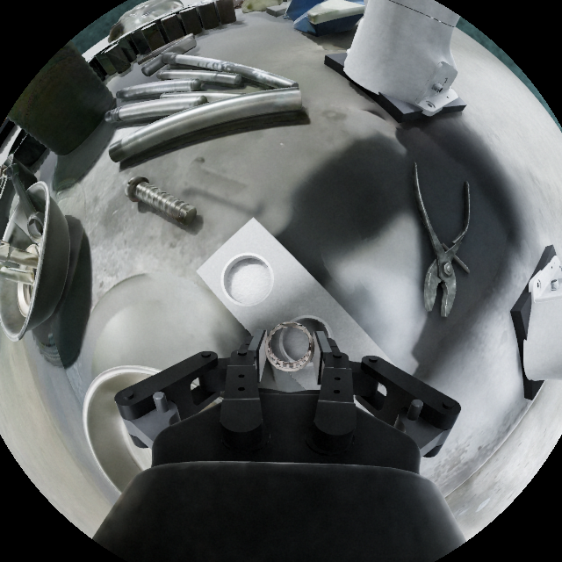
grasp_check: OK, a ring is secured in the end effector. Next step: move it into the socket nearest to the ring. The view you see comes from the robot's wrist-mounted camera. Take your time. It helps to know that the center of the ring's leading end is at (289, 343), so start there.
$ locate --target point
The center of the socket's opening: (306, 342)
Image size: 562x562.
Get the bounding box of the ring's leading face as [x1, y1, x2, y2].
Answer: [267, 321, 311, 365]
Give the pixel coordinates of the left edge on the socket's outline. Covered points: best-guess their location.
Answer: (281, 342)
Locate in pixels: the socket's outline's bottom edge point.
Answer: (306, 366)
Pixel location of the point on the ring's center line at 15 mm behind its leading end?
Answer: (289, 347)
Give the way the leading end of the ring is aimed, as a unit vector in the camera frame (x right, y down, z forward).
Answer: [0.04, 0.12, 0.99]
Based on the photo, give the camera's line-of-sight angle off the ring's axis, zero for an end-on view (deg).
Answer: 9.3°
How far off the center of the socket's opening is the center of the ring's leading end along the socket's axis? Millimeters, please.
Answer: Hard to tell from nearly end-on: about 0 to 10 mm. A side view would settle it.
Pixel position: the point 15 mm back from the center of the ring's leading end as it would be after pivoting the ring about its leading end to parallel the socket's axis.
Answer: (289, 347)
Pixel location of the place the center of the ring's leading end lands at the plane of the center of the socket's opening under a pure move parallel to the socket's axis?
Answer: (289, 342)
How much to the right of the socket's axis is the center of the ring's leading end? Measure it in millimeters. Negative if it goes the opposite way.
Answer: -13.2
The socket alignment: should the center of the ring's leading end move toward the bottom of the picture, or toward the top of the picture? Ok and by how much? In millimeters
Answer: up, 0.1 mm
